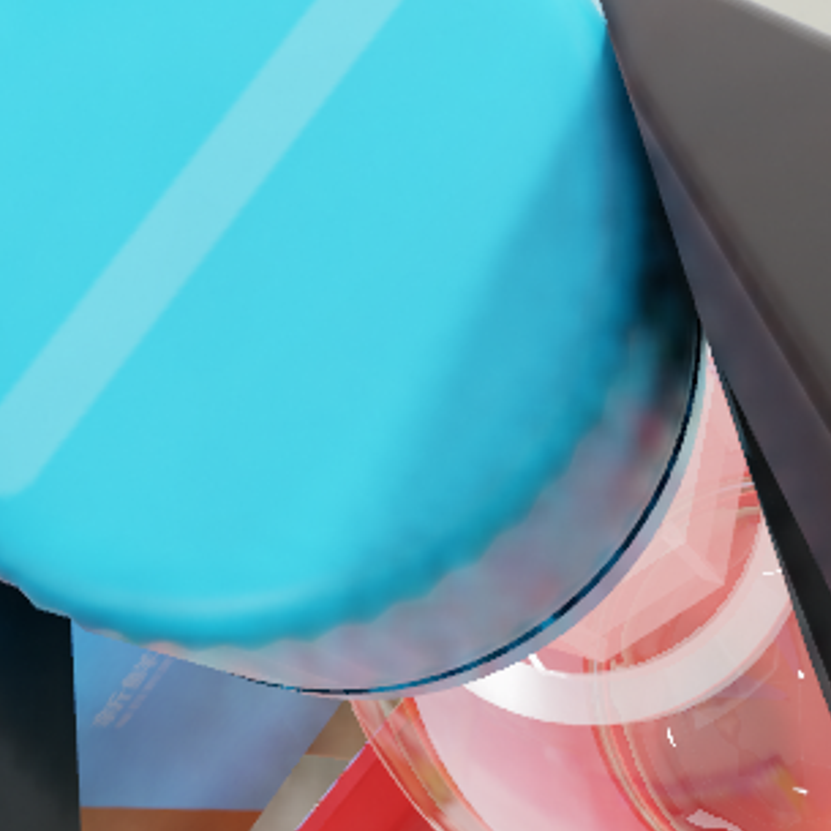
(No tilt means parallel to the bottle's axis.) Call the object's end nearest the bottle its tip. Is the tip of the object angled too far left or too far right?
Too far left
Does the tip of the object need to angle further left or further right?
Further right
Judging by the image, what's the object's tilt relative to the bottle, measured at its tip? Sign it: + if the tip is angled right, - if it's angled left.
-4°
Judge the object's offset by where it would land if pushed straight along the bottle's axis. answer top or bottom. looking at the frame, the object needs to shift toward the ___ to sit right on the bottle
top
